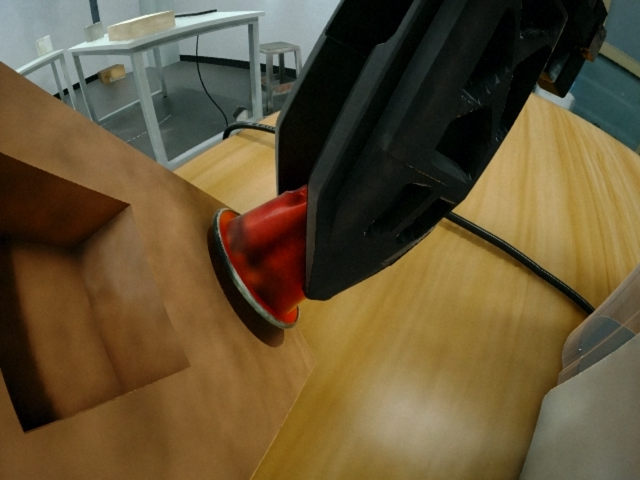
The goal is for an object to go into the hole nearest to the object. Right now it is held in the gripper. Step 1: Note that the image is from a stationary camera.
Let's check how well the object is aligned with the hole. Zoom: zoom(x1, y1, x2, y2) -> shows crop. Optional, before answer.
zoom(140, 160, 370, 390)
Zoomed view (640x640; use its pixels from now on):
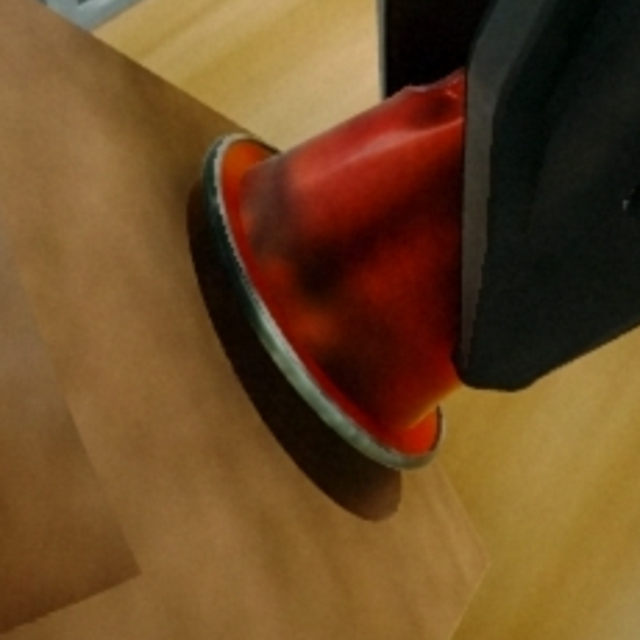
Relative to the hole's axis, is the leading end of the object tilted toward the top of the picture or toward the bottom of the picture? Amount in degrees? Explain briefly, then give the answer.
Leading end at [324, 301]
10 mm back along its center line: [409, 247]
If it were straight, that would be at [414, 252]
The difference has a component of 6.8 px toward the top of the picture
At about 10.61 px/mm, that's 6.8 / 10.61 = 0.6 mm
Its rear end leans asin(0.6 / 10) = 3° that way, so its leading end points toward the bottom of the picture
So: Down, 3°
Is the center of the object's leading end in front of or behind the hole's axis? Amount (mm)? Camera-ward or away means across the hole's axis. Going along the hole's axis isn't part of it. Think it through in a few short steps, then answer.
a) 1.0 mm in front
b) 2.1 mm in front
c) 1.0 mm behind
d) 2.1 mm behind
Leading end at [324, 301], hole at [303, 342]
Gap along the axis ≈ 4.6 mm
Pushed straight in, it lands at [285, 322]
Its miss has a component of 6.5 px toward the viewer
Scale that way ≈ 3.1 px/mm
Offset = 6.5 / 3.1 = 2.1 mm
So: b
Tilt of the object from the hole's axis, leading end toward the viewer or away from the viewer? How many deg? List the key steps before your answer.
If it were straight, the object would be seen about 75° from end-on
It's seen about 71° from end-on
Its rear end leans 75 - 71 = 4° toward the viewer, so its leading end points away from the viewer
So: Away, 4°
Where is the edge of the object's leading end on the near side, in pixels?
[252, 337]
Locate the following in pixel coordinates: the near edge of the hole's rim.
[239, 381]
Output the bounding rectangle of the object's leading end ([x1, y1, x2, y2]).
[196, 140, 432, 474]
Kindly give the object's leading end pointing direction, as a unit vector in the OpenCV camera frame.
[-0.84, 0.53, 0.11]
